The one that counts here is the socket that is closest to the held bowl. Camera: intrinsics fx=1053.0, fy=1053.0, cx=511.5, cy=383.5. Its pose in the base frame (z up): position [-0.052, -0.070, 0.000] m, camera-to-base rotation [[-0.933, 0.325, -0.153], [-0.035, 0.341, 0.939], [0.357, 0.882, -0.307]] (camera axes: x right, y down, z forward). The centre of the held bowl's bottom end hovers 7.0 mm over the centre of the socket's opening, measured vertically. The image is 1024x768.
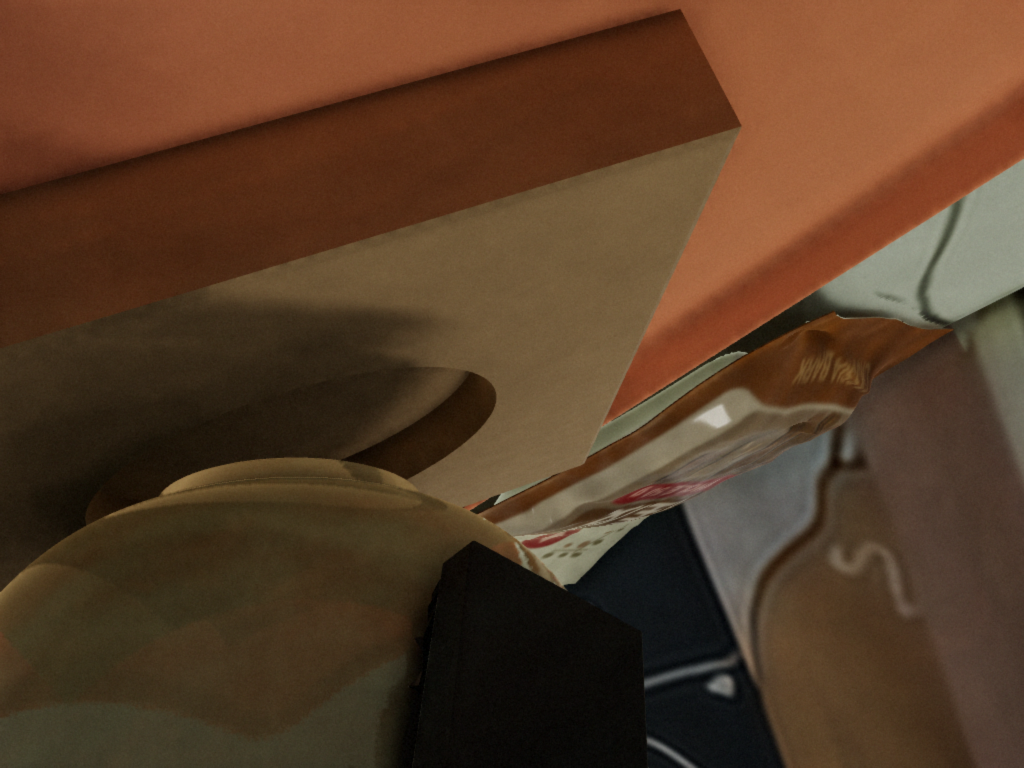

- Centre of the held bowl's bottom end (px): (292, 505)
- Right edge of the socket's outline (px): (495, 403)
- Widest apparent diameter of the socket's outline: 429 px
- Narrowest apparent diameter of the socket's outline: 129 px
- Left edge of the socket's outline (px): (93, 534)
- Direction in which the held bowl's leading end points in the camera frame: [-0.09, -0.90, 0.44]
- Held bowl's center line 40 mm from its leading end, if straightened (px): (362, 724)
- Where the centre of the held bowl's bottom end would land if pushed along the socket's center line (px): (280, 469)
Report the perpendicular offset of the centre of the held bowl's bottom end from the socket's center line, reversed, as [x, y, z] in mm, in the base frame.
[-3.8, 2.3, 0.0]
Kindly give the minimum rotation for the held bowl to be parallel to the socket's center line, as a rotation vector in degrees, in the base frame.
[-6, -16, 0]
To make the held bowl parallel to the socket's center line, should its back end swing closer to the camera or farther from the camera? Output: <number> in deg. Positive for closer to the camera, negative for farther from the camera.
-5
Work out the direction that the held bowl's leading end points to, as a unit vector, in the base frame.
[-0.27, 0.11, -0.96]
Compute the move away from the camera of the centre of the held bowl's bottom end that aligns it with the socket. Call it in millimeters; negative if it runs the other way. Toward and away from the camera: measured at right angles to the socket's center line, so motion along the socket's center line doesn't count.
2
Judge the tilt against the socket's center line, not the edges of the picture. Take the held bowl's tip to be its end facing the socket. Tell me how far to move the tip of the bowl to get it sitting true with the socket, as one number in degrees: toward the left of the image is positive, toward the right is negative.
16°
